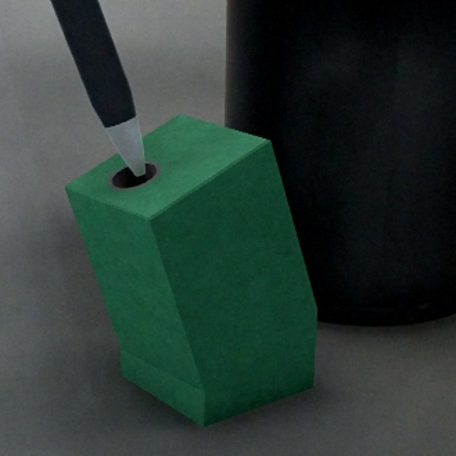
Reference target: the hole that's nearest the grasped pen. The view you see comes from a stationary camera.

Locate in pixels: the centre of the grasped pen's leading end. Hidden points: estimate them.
(140, 174)
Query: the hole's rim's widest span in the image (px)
48 px
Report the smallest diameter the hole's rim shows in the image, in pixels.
21 px
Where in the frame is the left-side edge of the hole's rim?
(111, 182)
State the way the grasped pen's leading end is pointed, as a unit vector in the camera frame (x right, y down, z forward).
[0.36, 0.92, 0.13]
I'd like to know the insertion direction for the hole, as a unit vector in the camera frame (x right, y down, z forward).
[0.29, 0.86, 0.42]
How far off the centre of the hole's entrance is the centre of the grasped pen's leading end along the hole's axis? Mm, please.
2.0 mm
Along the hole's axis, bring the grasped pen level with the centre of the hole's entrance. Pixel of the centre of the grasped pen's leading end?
(143, 181)
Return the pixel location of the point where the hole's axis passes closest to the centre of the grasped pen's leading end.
(131, 168)
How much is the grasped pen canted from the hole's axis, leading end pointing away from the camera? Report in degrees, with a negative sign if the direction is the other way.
-17
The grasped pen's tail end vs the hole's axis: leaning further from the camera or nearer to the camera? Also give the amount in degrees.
Further, 17°
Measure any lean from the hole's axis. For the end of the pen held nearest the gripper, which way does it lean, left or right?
left
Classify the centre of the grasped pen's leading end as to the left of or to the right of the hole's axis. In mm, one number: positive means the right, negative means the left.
1.6
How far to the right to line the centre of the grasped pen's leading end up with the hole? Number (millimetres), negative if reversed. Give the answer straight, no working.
-1.6
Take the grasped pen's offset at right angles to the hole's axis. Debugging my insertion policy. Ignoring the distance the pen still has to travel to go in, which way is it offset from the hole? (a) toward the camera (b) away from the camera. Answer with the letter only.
a
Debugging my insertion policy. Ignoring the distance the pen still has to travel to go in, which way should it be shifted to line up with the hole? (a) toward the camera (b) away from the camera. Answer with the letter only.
b
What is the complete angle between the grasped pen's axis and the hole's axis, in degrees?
17°
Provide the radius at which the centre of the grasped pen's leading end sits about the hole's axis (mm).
4.9 mm
